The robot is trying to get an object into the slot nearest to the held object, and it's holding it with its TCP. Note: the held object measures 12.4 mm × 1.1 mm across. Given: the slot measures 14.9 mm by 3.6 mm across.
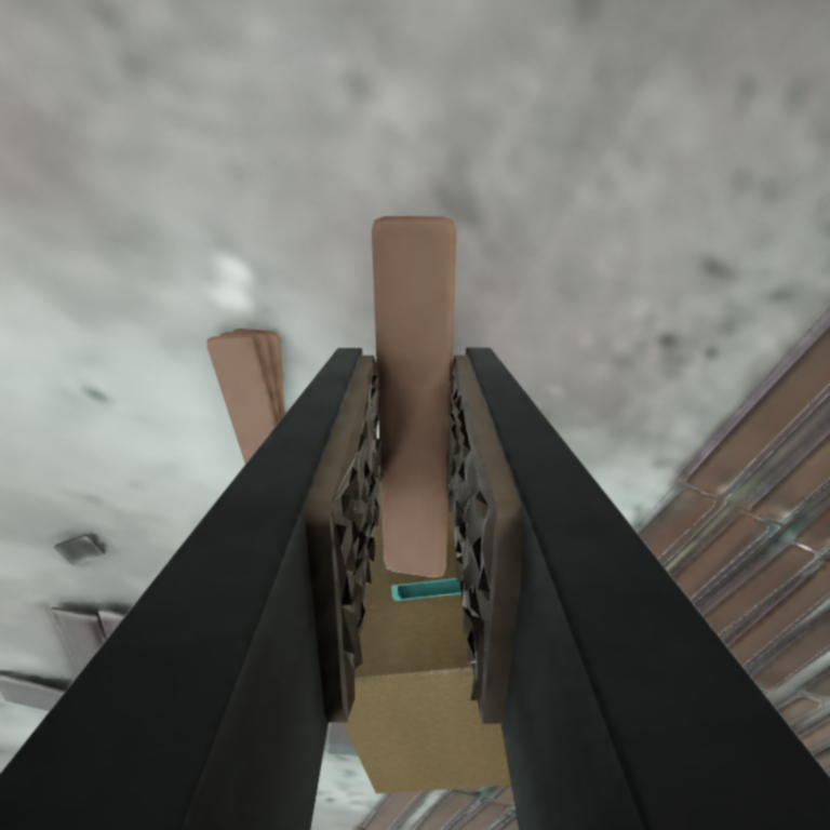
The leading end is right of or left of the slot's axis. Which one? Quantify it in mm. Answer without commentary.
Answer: left, 2.5 mm
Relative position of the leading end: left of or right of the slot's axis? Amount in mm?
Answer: left, 2.5 mm
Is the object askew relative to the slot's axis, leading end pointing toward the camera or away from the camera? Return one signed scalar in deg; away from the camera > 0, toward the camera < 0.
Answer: -3
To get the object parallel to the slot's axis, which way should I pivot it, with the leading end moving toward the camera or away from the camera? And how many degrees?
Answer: away, 3°
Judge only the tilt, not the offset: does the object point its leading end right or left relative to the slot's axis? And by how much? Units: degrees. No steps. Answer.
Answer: left, 11°
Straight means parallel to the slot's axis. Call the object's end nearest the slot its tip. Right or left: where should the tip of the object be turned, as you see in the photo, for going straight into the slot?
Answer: right
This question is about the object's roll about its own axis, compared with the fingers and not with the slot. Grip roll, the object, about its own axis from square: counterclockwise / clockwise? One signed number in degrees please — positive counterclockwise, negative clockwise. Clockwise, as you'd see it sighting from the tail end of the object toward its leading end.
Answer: -11
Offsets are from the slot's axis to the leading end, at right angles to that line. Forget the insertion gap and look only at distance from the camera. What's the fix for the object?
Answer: Move it away from the camera.
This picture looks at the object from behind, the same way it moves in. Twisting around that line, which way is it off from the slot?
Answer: Clockwise.
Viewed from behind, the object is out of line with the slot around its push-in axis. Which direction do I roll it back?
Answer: Counterclockwise
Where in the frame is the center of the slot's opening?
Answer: (430, 588)
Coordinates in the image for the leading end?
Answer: (414, 574)
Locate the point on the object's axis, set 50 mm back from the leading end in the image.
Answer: (413, 325)
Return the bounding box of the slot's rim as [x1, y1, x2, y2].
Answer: [397, 578, 464, 598]
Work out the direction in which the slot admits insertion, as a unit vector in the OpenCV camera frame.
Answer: [0.18, 0.85, 0.49]
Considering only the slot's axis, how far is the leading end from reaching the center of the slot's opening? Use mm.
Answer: 10.3 mm
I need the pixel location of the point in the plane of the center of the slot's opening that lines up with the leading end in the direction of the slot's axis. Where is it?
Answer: (423, 609)
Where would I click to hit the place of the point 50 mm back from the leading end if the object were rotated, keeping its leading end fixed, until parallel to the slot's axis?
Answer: (351, 339)
